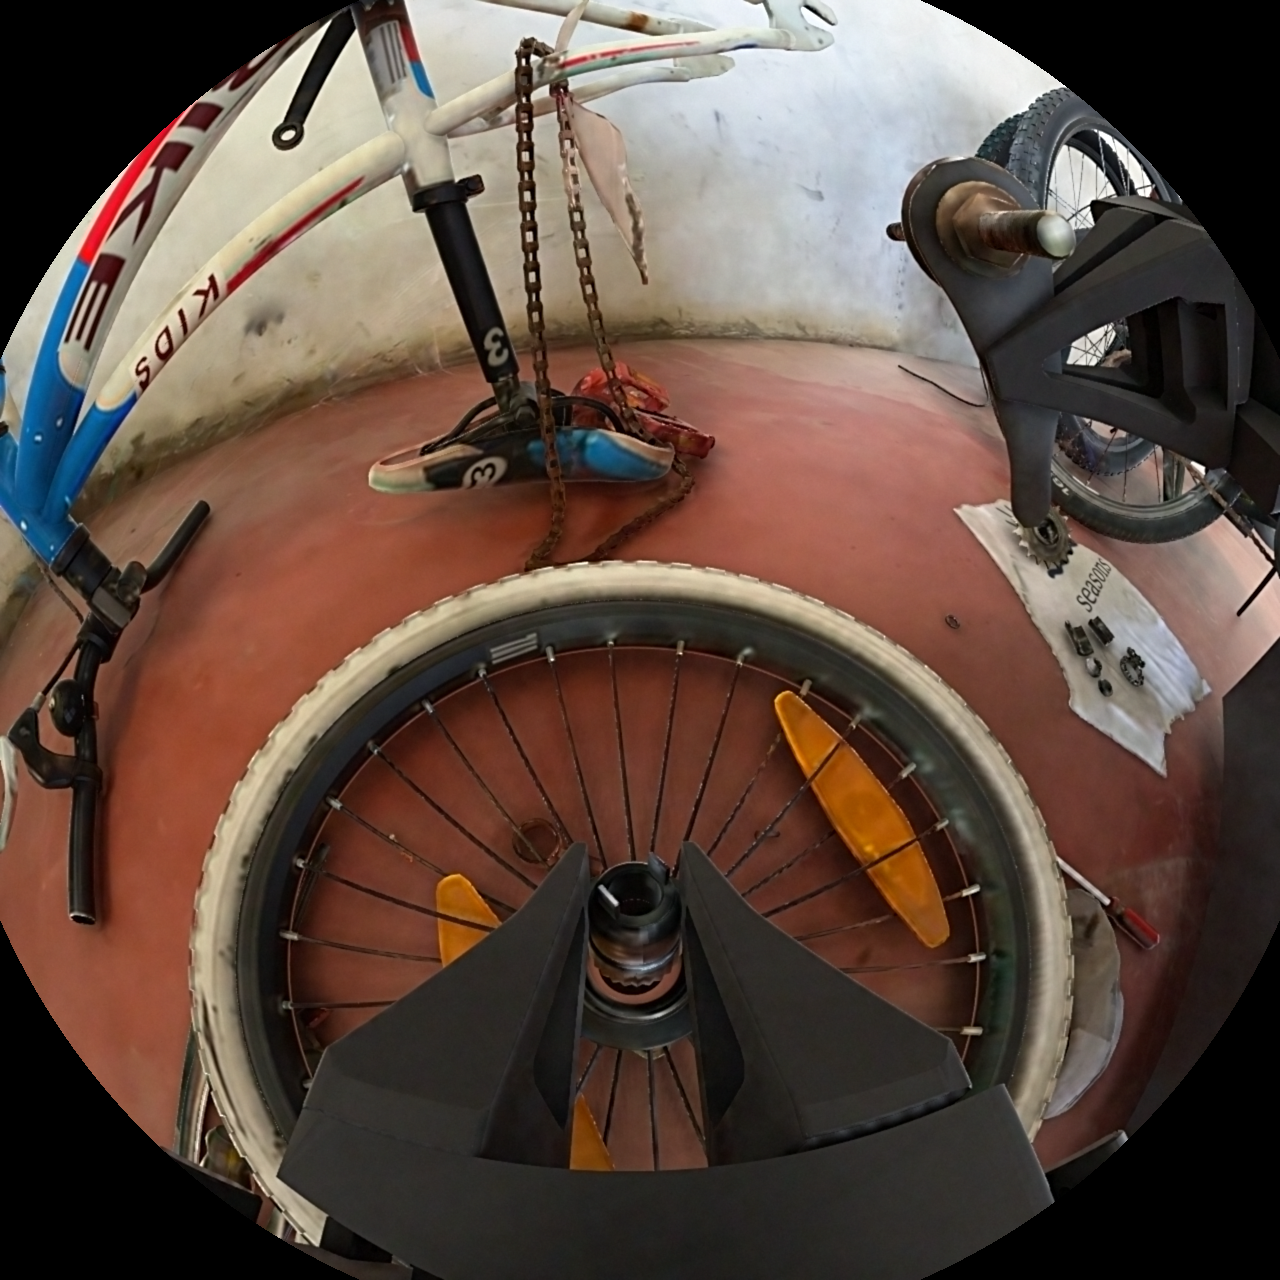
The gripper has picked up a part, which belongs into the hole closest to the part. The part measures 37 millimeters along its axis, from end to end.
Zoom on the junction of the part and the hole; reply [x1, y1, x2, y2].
[560, 810, 810, 1060]
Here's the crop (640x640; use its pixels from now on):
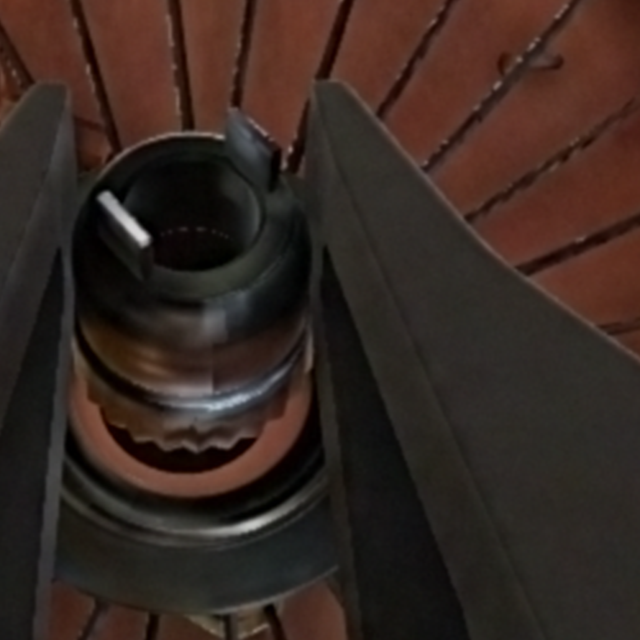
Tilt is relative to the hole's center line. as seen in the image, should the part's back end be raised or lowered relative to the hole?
it should be lowered.
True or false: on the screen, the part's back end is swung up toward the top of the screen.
True
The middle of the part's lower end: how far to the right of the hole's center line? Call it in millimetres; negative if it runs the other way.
+0.2
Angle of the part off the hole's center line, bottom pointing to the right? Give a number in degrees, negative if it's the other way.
+1
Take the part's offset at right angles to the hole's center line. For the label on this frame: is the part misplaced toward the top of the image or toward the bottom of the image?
Top
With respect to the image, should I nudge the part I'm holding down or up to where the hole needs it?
down
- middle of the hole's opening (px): (189, 380)
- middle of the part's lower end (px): (192, 359)
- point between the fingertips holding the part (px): (190, 131)
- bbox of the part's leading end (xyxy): [80, 267, 305, 458]
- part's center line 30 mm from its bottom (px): (190, 217)
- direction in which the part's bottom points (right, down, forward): [0.00, 0.88, 0.48]
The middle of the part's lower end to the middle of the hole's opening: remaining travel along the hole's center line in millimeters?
Hard to tell when looking along the axis: probably 0 to 15 mm. A side view would settle it.
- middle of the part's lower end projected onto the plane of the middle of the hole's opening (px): (191, 364)
